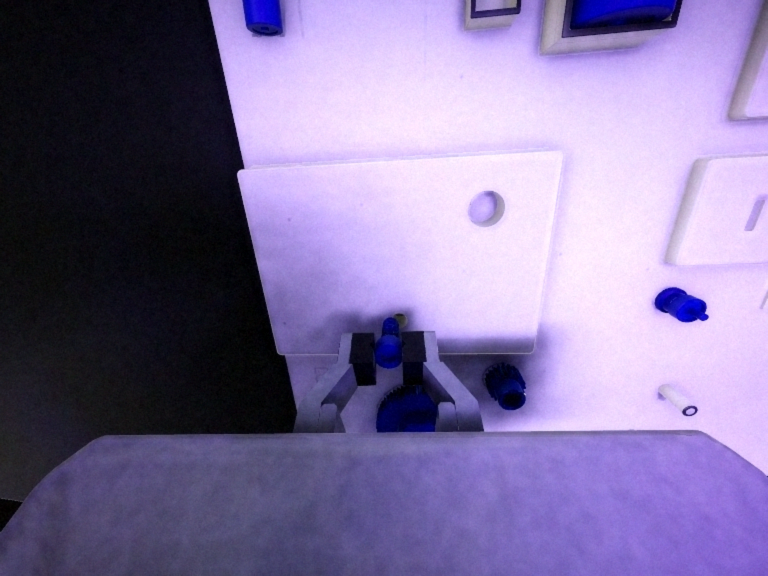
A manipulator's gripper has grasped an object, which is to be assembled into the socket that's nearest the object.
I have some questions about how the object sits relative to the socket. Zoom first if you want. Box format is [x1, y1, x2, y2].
[340, 270, 440, 370]
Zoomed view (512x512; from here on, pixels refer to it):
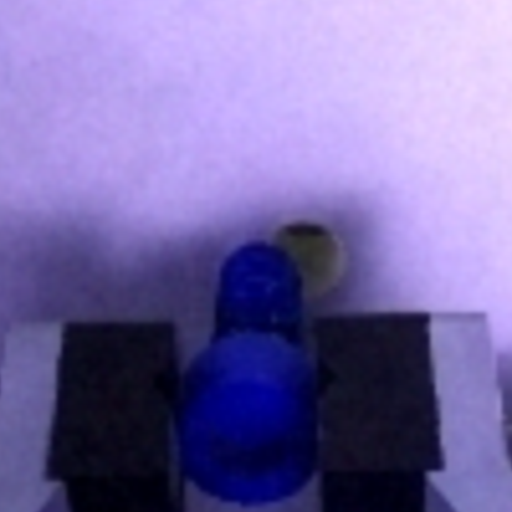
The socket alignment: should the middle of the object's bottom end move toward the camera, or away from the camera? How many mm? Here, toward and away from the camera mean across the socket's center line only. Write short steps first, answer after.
Leading end at (260,278), socket at (303,261)
Gap along the axis ≈ 11.5 mm
Pushed straight in, it lands at (265,225)
Its miss has a component of 32.3 px toward the camera
Scale that way ≈ 8.13 px/mm
Offset = 32.3 / 8.13 = 4.0 mm
So: 4.0 mm away
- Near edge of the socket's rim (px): (306,224)
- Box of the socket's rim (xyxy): [262, 224, 344, 296]
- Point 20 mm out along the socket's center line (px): (298,361)
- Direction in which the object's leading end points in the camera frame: [0.05, -0.39, 0.92]
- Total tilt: 1°
